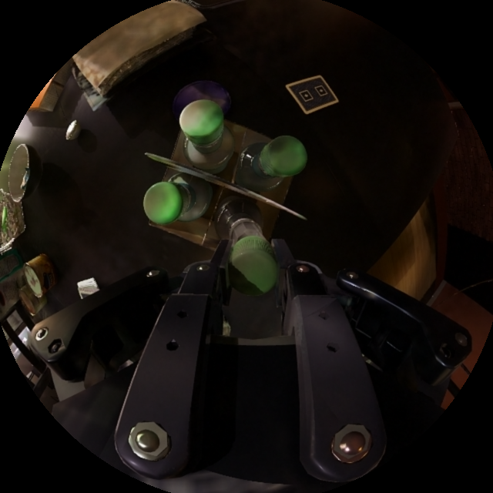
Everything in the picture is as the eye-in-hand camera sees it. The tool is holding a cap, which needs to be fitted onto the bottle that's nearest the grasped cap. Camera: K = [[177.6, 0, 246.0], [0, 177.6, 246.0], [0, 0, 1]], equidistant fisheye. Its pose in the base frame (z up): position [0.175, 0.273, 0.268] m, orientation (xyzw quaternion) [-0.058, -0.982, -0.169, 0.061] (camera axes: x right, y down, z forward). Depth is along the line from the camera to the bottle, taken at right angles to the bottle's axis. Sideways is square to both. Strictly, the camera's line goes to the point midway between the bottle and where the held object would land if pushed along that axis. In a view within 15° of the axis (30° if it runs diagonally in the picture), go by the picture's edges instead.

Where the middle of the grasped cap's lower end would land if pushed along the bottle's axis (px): [250, 250]
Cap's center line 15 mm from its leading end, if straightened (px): [258, 267]

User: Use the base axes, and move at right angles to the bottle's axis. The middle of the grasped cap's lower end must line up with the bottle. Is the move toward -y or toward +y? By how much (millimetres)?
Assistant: 4 mm -y
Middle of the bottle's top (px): [250, 244]
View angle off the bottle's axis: 21 degrees

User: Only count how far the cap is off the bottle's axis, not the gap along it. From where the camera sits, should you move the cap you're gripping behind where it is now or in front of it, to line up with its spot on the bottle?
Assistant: In front

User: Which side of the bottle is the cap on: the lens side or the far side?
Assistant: the far side
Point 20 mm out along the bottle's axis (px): [256, 256]
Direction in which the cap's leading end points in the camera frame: [0.03, -0.34, 0.94]
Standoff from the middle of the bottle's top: 9 mm

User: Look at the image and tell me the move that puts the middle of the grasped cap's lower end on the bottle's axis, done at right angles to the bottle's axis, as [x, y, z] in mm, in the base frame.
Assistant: [-0.2, -4.3, 0.0]
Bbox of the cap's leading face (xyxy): [231, 235, 274, 274]
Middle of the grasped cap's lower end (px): [253, 256]
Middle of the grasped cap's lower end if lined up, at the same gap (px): [252, 249]

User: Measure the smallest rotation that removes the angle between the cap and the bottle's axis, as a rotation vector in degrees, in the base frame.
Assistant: [0, -10, 0]
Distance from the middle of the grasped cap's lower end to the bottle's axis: 4 mm
